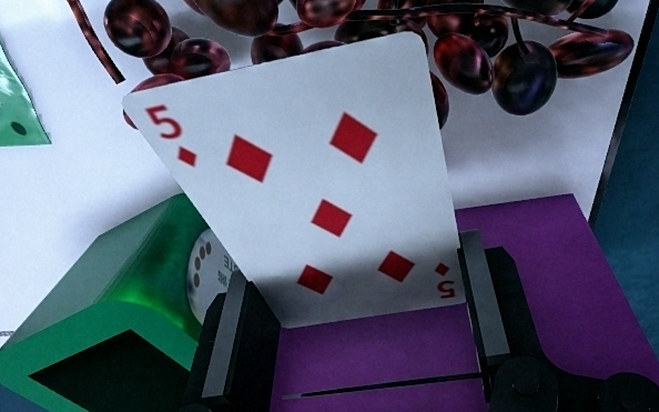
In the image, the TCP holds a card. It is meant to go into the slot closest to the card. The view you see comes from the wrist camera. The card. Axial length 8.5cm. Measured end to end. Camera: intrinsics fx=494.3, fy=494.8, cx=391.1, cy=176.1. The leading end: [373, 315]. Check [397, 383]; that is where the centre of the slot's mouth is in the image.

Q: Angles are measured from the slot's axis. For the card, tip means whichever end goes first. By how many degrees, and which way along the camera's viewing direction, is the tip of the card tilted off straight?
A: 7° away from the camera
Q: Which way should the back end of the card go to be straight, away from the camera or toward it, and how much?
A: Away from the camera, 7 degrees.
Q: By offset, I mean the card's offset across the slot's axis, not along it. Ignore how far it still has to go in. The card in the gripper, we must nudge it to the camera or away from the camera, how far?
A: To the camera, 13.6 mm.
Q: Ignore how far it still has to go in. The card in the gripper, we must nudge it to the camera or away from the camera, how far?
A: To the camera, 13.6 mm.
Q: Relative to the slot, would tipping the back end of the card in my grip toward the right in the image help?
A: Yes
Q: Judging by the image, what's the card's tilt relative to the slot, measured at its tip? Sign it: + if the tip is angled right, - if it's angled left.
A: 4°
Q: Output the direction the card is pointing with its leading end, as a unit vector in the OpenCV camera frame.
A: [0.20, 0.71, 0.68]
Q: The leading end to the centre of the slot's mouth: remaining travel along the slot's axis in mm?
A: 15.0 mm
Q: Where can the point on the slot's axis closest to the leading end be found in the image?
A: [388, 352]
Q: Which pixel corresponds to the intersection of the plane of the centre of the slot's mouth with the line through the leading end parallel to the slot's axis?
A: [383, 346]
